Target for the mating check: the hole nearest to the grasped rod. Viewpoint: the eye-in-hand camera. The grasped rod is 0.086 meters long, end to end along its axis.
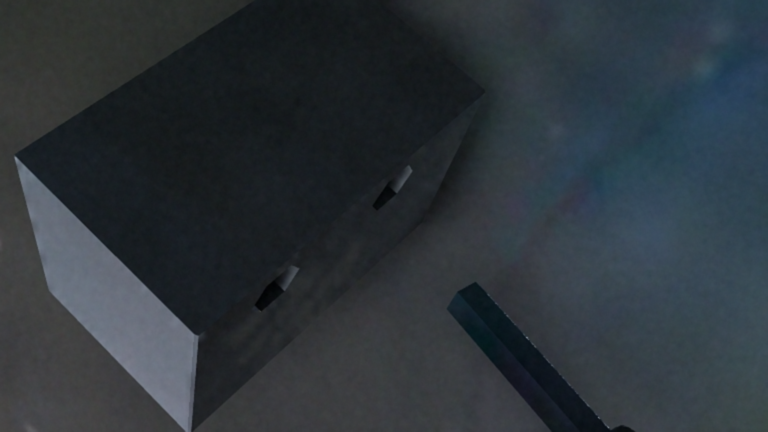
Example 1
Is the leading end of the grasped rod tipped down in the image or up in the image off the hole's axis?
Up
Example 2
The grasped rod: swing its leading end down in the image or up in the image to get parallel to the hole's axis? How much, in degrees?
Down, 6°
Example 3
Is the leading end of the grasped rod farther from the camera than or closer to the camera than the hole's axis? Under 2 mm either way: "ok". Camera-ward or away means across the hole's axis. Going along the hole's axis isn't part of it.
Farther
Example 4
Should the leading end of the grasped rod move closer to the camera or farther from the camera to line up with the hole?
Closer
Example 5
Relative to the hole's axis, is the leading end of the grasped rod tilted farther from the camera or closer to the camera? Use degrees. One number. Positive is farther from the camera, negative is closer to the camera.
21
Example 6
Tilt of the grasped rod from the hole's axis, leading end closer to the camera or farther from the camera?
Farther
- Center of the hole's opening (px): (392, 188)
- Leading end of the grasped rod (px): (464, 298)
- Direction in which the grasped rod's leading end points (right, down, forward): [-0.56, -0.64, 0.53]
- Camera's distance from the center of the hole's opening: 16.3 cm
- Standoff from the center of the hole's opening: 22 mm
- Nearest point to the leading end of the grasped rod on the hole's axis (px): (486, 272)
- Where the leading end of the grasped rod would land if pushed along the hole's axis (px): (373, 215)
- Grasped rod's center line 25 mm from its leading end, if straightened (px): (575, 398)
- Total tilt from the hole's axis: 21°
